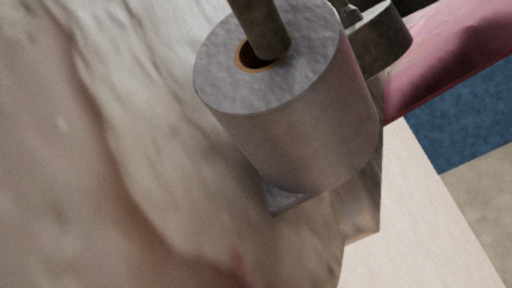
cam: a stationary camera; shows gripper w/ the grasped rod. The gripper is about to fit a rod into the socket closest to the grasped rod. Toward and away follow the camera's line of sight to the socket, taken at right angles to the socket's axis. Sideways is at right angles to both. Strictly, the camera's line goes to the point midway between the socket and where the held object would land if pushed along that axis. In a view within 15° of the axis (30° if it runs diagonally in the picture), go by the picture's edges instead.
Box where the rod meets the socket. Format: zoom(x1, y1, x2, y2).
zoom(230, 0, 360, 130)
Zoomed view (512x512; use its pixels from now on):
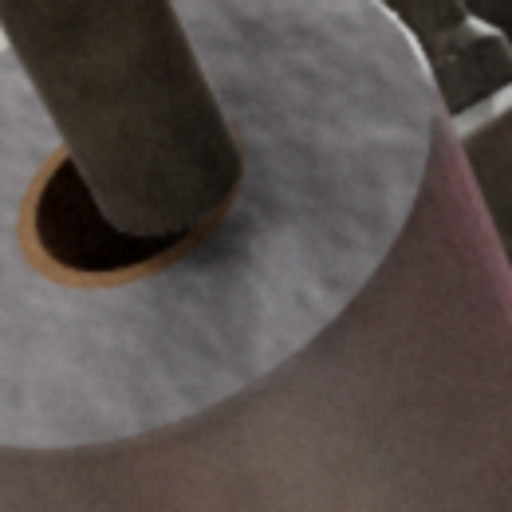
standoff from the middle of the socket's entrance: 3.6 mm
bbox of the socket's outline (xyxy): [36, 113, 224, 272]
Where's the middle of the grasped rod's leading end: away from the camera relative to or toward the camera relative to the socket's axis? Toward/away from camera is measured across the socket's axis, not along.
toward
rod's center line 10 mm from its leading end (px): (121, 81)
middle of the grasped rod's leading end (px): (173, 185)
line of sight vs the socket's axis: 49°
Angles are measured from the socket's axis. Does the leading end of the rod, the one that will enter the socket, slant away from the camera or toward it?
toward
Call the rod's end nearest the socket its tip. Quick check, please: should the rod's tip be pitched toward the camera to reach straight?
No
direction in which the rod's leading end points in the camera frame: [0.38, 0.58, 0.72]
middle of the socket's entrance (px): (128, 191)
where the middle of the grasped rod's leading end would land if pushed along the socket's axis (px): (192, 218)
